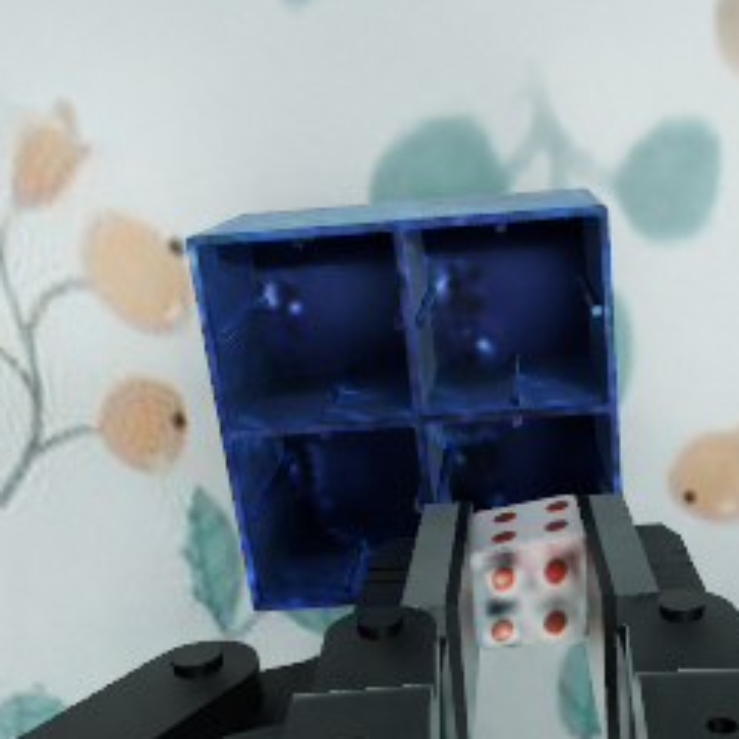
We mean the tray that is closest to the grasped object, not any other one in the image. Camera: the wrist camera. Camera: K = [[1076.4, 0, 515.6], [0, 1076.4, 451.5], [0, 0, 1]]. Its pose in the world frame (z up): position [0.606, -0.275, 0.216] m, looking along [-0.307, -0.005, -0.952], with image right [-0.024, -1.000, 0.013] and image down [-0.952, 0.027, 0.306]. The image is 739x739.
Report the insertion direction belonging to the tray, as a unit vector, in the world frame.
[0.00, 0.00, -1.00]
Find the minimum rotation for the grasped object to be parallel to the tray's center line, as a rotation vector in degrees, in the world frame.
[0, 1, 0]
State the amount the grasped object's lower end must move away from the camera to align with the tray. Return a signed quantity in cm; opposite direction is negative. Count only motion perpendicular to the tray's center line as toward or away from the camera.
-0.2
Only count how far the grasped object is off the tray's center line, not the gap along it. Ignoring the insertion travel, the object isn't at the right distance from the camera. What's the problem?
It's too far from the camera.
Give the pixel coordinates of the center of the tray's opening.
[523, 505]
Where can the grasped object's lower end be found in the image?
[527, 547]
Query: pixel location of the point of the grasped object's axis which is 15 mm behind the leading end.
[530, 591]
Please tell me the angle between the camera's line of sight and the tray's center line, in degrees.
21°
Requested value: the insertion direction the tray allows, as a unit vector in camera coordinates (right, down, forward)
[-0.01, -0.31, 0.95]
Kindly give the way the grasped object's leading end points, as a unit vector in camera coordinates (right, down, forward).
[-0.02, -0.32, 0.95]
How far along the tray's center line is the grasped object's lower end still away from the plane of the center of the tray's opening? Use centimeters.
1.2 cm
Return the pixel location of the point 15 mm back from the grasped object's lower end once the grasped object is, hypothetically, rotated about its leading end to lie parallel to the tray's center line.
[529, 590]
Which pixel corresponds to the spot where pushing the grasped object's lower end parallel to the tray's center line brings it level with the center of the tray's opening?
[525, 518]
